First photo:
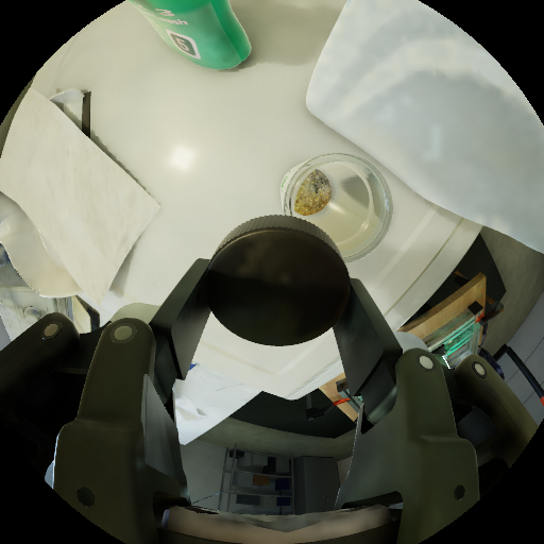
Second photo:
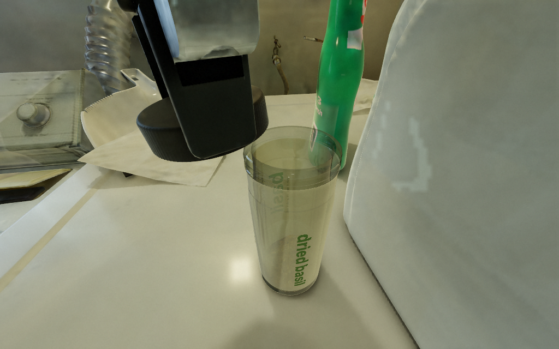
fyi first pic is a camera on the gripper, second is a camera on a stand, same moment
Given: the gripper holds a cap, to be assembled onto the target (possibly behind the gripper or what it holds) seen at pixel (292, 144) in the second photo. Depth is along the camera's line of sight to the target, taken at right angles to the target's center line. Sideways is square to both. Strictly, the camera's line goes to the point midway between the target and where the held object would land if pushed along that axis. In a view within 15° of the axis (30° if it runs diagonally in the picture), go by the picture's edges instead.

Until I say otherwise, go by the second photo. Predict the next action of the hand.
Tilt the cap's rear end 6° right, pivoting on its leading end. Move the cap 35 mm right and 8 mm toward the camera. Then slide it straight on.
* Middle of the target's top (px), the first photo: [343, 211]
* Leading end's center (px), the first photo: [277, 279]
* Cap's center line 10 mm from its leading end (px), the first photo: [276, 294]
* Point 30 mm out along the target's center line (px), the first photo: [377, 232]
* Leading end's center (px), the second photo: [212, 129]
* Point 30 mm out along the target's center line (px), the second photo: [294, 72]
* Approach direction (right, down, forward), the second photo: [0.02, 0.80, 0.60]
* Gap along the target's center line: 7 mm
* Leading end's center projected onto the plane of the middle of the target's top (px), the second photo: [216, 143]
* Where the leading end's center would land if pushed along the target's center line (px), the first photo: [277, 271]
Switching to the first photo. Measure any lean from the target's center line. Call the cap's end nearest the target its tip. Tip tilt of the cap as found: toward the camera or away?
As found, the tip is tilted 4° toward the camera.
